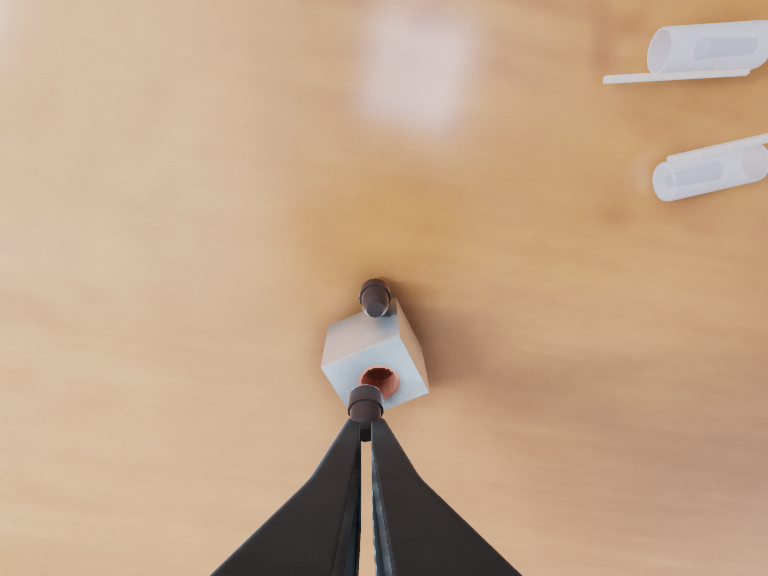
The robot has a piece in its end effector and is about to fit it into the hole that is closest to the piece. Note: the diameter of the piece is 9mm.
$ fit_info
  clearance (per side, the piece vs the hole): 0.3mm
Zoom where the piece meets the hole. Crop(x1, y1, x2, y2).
crop(310, 340, 420, 450)
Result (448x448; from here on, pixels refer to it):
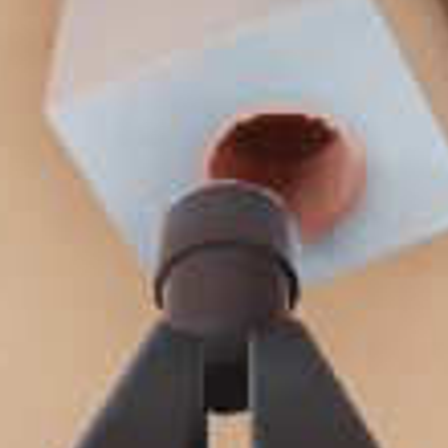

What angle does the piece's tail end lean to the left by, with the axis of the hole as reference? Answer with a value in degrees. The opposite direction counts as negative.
-1

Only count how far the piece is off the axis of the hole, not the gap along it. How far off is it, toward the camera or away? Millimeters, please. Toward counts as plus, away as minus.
-0.8 mm

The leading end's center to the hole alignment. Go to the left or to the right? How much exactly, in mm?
right, 3.6 mm

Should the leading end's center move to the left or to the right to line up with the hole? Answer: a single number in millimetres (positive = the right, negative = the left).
+3.6

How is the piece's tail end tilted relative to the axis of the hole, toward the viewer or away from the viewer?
away

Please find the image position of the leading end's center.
(226, 222)

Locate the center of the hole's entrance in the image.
(281, 173)

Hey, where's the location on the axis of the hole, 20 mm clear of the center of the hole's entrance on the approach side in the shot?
(286, 384)

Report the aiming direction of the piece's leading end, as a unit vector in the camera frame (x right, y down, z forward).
[-0.03, -0.55, 0.84]

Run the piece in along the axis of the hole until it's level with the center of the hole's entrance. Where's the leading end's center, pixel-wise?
(227, 183)

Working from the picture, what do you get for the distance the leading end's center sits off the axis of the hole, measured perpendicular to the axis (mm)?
3.7 mm
